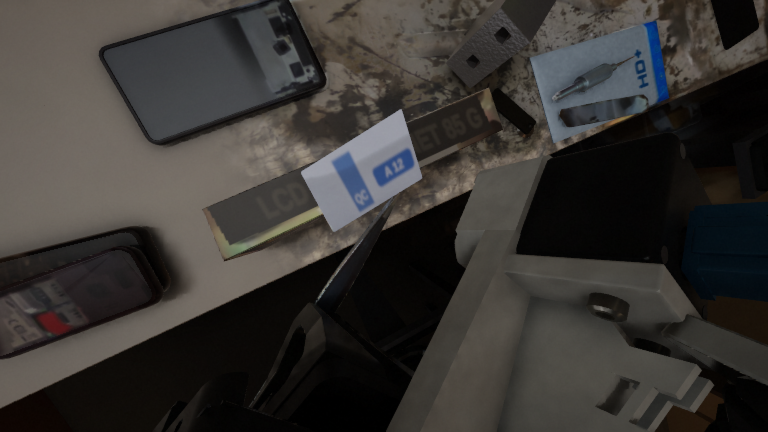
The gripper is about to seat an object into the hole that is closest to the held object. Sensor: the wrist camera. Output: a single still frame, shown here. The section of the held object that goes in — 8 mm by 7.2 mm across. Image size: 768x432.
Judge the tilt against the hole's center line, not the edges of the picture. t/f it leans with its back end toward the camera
false

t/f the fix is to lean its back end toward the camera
true

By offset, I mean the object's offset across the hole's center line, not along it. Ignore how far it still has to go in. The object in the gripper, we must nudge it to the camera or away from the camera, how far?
To the camera, 6.2 mm.

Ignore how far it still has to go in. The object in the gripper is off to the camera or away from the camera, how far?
Away from the camera, 6.2 mm.

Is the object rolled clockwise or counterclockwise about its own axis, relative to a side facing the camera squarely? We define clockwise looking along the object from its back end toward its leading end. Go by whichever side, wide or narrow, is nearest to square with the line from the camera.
Clockwise

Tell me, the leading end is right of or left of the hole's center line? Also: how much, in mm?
Left, 0.3 mm

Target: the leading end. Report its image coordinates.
(397, 192)

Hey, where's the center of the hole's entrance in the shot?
(502, 35)

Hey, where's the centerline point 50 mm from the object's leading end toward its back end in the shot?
(350, 267)

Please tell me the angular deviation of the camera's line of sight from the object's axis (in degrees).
71°

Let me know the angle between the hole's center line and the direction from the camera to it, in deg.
36°

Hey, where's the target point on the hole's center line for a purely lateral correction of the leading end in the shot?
(400, 189)
